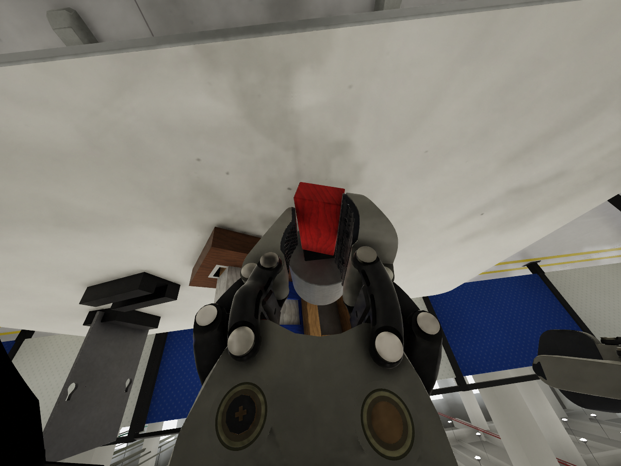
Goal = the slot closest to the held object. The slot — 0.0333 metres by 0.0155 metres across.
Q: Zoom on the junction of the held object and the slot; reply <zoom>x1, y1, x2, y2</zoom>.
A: <zoom>270, 170, 390, 290</zoom>
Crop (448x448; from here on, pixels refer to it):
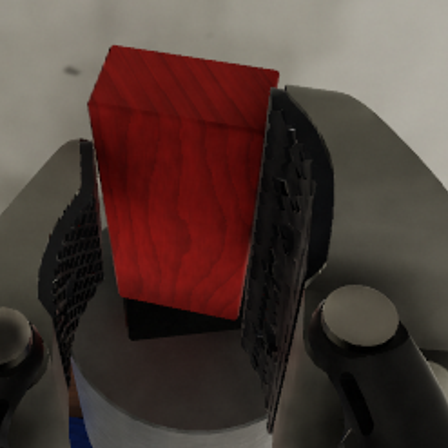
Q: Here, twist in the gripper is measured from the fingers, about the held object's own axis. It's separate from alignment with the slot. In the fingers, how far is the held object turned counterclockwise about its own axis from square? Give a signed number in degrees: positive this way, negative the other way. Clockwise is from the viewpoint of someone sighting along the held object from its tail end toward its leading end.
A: -12
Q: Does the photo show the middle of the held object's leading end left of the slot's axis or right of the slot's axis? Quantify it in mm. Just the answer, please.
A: Left, 3.8 mm
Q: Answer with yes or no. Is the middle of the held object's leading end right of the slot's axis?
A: No
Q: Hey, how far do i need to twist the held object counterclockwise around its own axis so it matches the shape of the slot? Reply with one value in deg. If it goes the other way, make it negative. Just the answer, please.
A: 21
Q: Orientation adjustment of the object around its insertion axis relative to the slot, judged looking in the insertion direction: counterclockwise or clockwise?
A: counterclockwise
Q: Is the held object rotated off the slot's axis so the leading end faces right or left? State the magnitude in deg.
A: Right, 1°
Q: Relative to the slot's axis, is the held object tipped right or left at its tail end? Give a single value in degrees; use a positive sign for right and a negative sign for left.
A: -1
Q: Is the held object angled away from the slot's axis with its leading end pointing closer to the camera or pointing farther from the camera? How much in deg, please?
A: Closer, 1°
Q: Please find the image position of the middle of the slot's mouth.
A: [195, 303]
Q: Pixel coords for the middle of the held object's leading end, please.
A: [179, 300]
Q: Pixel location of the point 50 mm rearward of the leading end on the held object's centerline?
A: [182, 160]
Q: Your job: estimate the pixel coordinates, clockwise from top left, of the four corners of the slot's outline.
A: [121, 282], [258, 267], [272, 325], [127, 341]
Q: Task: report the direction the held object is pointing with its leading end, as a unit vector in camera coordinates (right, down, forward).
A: [0.02, 0.56, 0.83]
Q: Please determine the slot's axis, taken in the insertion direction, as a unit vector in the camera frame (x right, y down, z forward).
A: [0.00, 0.55, 0.83]
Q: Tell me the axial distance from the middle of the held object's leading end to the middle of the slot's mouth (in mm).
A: 2.0 mm
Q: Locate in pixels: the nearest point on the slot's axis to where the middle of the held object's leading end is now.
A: [195, 299]
